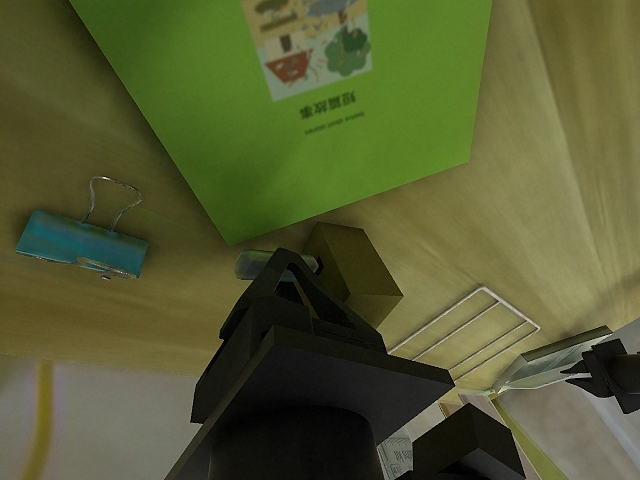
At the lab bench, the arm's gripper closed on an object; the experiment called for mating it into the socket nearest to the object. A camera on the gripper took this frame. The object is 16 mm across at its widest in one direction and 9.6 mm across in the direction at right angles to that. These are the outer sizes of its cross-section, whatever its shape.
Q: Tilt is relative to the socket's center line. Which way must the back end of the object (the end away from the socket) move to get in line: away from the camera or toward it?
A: Away from the camera
